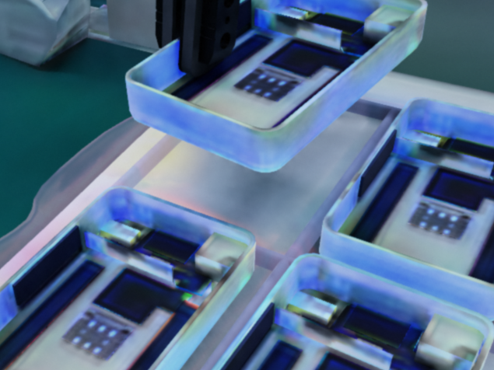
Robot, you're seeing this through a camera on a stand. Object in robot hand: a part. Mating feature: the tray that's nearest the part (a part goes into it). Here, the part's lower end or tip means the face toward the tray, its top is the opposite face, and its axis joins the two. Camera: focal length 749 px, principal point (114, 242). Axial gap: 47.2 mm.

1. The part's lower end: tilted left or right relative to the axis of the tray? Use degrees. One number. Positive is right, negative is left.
2

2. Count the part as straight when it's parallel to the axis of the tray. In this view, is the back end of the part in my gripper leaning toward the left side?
Yes

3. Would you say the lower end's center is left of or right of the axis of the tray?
Right

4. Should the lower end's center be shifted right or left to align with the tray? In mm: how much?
6.4 mm left

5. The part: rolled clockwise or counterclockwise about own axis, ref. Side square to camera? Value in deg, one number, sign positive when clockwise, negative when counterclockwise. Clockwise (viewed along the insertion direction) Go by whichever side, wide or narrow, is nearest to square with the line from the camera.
34

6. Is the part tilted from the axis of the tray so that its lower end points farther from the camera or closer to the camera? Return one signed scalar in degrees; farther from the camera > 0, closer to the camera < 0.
2

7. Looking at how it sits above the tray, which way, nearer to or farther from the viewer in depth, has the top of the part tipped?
Toward the viewer

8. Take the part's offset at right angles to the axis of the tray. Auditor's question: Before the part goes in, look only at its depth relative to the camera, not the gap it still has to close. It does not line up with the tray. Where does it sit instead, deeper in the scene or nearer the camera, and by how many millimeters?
Nearer the camera, 21.3 mm

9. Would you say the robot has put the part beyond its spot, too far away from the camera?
No

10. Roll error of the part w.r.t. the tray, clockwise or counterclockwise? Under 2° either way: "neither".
Clockwise

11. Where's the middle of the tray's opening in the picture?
(258, 148)

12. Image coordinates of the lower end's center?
(278, 81)

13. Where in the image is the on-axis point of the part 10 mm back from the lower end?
(278, 58)

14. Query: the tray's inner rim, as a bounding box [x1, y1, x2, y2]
[112, 71, 392, 255]

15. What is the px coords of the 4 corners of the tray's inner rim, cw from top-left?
(112, 193), (239, 71), (392, 108), (284, 255)

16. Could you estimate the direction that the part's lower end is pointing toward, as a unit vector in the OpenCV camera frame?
[0.13, 0.73, 0.67]

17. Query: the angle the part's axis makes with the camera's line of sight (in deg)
59

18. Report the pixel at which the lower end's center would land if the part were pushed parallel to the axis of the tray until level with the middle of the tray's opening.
(271, 177)
